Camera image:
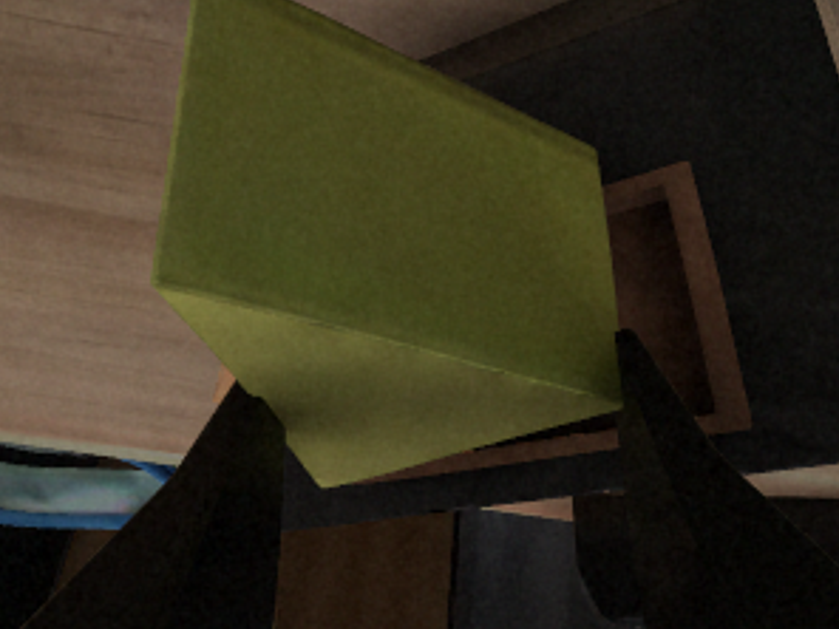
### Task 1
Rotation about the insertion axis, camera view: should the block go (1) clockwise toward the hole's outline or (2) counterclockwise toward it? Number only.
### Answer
1
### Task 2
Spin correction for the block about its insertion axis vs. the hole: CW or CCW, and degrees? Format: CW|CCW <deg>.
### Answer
CW 3
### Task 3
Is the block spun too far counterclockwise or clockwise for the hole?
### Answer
Counterclockwise
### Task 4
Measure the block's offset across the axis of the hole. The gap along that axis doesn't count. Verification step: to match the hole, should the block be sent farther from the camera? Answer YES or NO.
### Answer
YES
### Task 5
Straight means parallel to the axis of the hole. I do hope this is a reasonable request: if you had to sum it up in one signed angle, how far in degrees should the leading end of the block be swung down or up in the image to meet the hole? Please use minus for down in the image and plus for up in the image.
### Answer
+10°
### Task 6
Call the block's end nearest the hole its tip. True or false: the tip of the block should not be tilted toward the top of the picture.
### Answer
False
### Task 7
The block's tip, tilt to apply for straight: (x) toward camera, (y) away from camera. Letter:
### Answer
y
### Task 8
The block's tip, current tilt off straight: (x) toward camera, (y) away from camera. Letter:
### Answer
x
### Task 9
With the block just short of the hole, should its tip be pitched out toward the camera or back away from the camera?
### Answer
Back away from the camera
